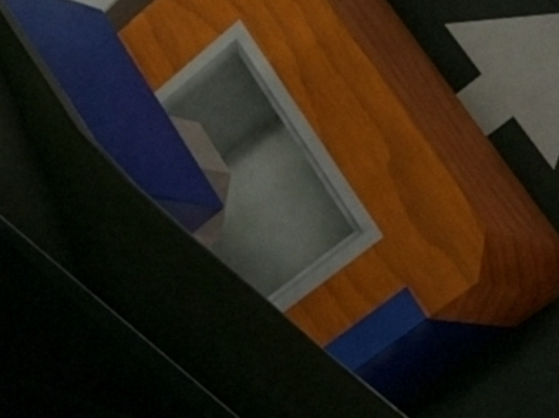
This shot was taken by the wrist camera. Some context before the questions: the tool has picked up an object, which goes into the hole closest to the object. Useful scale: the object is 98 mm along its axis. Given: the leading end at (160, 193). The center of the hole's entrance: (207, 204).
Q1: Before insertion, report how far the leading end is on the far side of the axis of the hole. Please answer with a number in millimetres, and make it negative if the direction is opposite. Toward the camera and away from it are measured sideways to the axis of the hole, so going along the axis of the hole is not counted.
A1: -2.4

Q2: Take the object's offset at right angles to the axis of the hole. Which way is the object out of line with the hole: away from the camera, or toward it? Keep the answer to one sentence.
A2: It is out of line toward the camera.

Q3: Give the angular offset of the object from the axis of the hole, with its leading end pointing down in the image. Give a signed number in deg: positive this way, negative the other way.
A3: -1

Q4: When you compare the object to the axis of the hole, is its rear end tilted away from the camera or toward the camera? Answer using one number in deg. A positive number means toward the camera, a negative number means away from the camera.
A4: 1
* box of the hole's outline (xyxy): [74, 42, 359, 370]
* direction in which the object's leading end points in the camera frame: [0.58, 0.16, 0.80]
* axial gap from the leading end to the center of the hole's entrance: 16.5 mm
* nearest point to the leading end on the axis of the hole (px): (145, 192)
